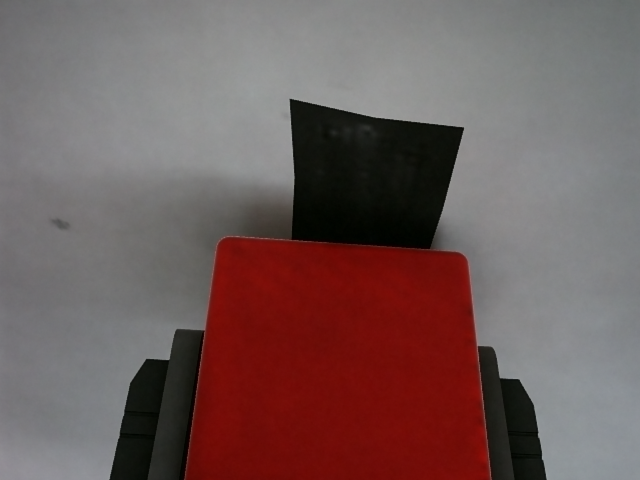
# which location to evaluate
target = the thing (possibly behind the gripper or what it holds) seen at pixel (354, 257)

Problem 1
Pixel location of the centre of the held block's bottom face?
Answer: [332, 300]
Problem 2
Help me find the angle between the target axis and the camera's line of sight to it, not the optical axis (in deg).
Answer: 56 degrees
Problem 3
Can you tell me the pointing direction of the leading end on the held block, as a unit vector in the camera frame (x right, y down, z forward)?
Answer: [0.03, -0.83, 0.56]
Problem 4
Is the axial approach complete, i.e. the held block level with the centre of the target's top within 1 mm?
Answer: No
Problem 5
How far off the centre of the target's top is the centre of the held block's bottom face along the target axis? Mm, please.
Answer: 10.1 mm
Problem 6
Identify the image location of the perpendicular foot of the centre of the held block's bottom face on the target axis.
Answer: [345, 296]
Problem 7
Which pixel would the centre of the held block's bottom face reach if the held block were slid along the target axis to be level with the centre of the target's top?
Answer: [342, 262]
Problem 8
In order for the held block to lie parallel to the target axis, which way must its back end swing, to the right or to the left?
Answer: Left
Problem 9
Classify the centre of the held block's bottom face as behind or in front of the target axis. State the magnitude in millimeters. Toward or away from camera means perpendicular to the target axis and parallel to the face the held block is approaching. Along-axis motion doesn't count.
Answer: Behind, 2.8 mm
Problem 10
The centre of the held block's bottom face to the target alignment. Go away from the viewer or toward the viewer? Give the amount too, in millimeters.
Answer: Toward, 2.8 mm
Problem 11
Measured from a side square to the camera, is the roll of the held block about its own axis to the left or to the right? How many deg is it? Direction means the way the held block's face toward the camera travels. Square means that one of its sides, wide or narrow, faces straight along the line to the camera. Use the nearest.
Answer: Right, 5 degrees
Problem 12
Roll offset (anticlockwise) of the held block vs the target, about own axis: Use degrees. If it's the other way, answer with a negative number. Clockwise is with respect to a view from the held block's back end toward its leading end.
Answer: -2
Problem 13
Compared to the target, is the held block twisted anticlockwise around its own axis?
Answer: No
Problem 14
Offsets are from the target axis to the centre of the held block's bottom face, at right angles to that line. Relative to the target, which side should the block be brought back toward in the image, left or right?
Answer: Right
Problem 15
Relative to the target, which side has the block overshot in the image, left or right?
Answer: Left
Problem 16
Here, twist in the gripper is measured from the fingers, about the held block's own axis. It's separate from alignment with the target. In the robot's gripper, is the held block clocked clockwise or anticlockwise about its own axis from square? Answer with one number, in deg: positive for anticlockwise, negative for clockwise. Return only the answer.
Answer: -1
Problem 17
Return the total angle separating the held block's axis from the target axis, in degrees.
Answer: 11 degrees
